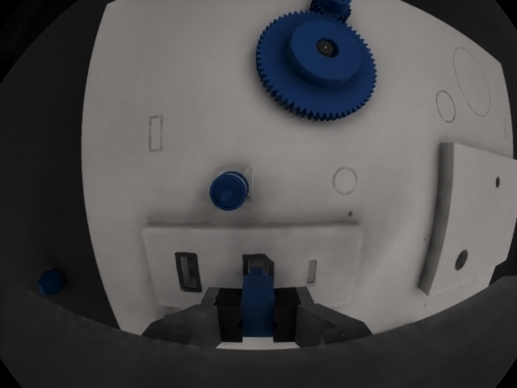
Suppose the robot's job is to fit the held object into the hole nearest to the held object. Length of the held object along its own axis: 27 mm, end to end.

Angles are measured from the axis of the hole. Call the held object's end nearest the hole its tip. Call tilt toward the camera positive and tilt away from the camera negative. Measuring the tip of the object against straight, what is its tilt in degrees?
+4°
